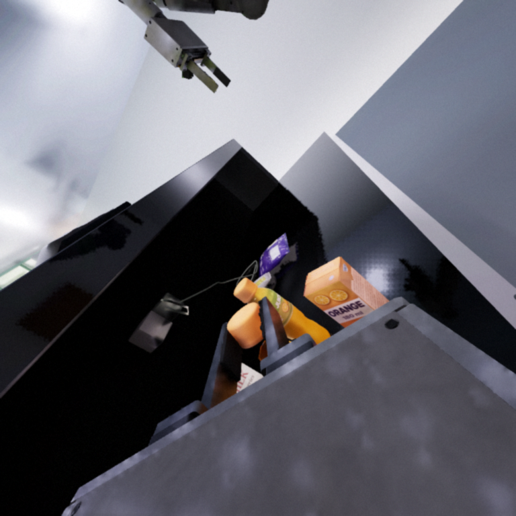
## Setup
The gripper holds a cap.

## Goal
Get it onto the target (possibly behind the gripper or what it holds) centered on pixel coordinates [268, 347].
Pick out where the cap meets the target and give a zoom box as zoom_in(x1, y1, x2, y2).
zoom_in(200, 300, 300, 400)
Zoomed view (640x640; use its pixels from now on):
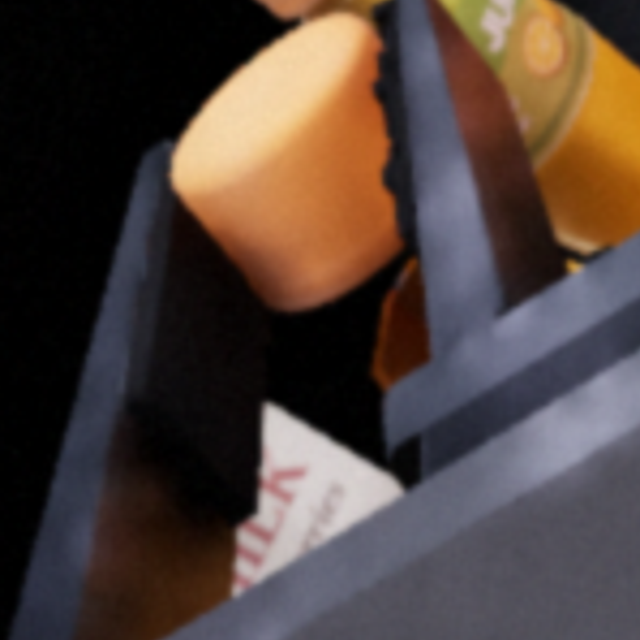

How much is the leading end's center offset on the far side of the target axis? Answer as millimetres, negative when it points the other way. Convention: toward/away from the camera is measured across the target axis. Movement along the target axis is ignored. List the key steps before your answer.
Leading end at x=358, y=209, target at x=439, y=304
Gap along the axis ≈ 13.3 mm
Pushed straight on, it lands at x=438, y=262
Its miss has a component of 21.0 px farther from the camera
Scale that way ≈ 4.21 px/mm
Offset = 21.0 / 4.21 = 5.0 mm
Answer: 5.0

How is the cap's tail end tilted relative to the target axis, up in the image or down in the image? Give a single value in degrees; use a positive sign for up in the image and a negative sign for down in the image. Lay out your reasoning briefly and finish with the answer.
Leading end at x=358, y=209
10 mm back along its center line: x=309, y=150
If it were straight, that would be at x=296, y=168
The difference has a component of 22.4 px up in the image
At about 8.57 px/mm, that's 22.4 / 8.57 = 2.6 mm
Its tail end leans asin(2.6 / 10) = 15° that way, so its leading end points down in the image
Answer: 15

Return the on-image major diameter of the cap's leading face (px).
258 px

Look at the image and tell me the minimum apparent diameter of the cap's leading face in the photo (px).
107 px

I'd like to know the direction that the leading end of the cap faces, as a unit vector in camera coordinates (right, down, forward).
[0.60, 0.78, 0.19]

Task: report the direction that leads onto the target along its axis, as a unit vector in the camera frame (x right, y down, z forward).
[0.75, 0.59, 0.29]

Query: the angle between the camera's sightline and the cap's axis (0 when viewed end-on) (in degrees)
66°

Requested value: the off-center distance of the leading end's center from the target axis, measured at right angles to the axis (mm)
6.5 mm
